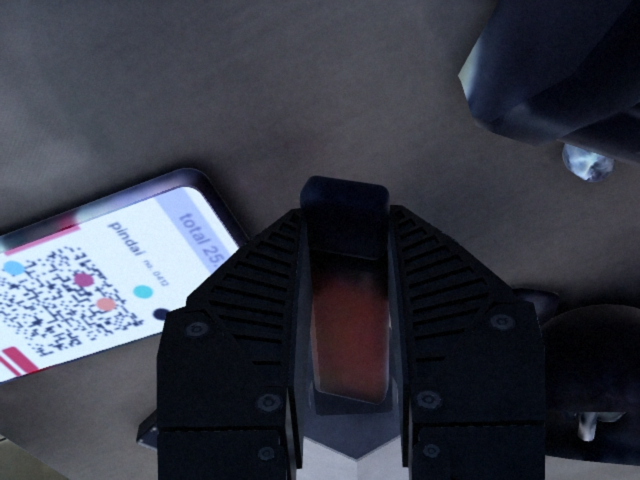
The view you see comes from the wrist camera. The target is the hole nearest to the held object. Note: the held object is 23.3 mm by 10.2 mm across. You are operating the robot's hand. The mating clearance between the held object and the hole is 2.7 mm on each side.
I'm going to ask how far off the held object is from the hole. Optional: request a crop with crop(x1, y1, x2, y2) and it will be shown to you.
crop(250, 180, 520, 450)
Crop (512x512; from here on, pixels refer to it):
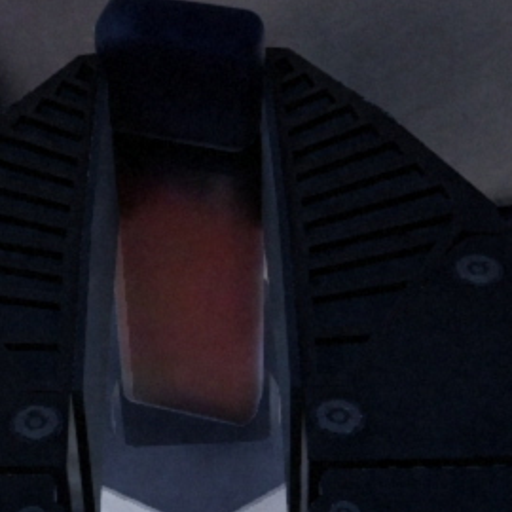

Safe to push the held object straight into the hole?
No. Twist the held object 18 degrees anticlockwise, as seen from its back end. Then push it straight in.

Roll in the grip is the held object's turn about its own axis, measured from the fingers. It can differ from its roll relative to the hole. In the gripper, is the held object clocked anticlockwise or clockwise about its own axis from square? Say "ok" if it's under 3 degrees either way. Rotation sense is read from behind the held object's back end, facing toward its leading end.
Clockwise

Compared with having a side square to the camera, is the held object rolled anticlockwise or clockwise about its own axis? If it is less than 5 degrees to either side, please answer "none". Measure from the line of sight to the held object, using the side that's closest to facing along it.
Clockwise
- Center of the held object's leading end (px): (192, 397)
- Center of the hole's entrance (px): (195, 405)
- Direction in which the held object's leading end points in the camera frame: [0.05, 0.75, 0.66]
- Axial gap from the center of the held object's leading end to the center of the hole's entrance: 1.9 mm
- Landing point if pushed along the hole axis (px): (192, 404)
